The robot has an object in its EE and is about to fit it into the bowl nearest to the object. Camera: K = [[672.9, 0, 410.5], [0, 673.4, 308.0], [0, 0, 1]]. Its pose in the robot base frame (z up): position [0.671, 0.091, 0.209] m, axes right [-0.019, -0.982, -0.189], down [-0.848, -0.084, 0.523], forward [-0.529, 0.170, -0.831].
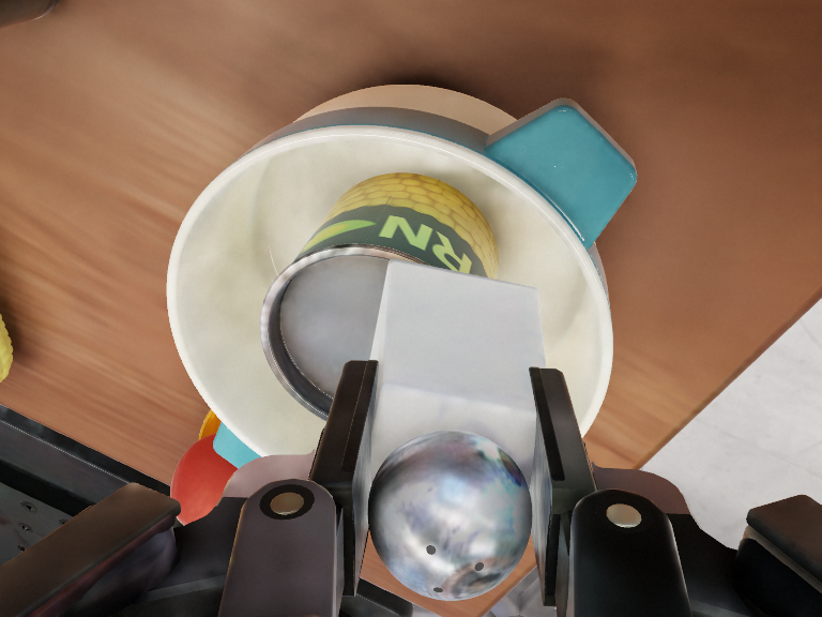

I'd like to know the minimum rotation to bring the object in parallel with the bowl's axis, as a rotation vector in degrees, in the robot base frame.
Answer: [-8, -10, 0]
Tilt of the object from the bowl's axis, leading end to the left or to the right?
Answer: left
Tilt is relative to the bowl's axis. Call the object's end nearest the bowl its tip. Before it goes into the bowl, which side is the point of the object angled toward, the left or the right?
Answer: It's angled toward the left.
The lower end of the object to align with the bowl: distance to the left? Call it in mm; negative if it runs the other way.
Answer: 16.2
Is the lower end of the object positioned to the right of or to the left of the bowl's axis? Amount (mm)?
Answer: 16.2 mm right
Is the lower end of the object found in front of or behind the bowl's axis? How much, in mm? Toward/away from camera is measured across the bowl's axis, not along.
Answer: 19.7 mm in front
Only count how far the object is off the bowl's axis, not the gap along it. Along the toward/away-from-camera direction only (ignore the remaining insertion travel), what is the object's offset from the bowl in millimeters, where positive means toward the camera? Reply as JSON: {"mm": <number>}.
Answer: {"mm": 19.7}
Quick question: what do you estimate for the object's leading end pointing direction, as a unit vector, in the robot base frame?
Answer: [-0.17, 0.14, -0.98]
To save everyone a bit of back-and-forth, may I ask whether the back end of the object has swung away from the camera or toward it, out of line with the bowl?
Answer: Toward
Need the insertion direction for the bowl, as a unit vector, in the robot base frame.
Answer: [0.00, 0.00, -1.00]
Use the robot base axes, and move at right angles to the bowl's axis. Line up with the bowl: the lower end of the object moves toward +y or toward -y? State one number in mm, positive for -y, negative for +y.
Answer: -21.1
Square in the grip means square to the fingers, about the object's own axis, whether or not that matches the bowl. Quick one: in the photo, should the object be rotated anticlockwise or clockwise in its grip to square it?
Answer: It should be rotated anticlockwise in its grip.
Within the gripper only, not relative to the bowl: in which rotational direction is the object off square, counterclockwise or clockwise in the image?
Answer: Clockwise
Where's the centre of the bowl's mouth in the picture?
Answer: (378, 352)
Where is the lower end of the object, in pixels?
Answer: (449, 332)
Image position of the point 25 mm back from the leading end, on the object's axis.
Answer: (449, 381)
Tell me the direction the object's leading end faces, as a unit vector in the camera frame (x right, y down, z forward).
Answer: [0.05, -0.38, 0.92]
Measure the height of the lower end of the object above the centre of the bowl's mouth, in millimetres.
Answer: 8.5
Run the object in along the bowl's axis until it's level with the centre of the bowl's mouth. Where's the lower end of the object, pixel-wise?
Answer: (454, 314)
